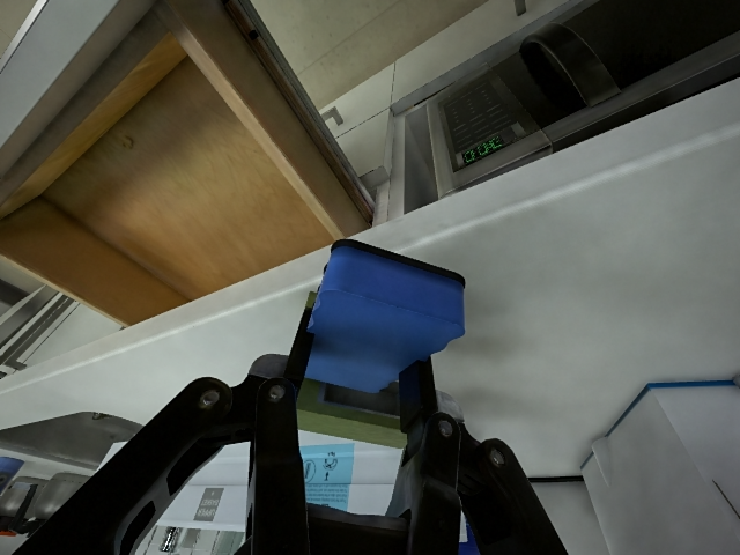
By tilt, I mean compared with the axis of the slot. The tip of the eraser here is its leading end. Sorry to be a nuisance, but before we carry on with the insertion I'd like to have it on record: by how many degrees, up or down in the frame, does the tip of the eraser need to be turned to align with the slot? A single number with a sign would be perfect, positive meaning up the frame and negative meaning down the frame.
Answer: -9°
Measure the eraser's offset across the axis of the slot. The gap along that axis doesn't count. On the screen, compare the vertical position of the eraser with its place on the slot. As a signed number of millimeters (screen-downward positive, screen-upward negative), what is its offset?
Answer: -9.7 mm
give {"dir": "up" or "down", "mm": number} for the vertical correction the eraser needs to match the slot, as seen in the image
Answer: {"dir": "down", "mm": 9.7}
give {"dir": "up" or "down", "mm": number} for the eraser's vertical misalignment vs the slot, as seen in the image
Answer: {"dir": "up", "mm": 9.7}
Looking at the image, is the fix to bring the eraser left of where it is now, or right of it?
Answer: The fix is to bring it right.
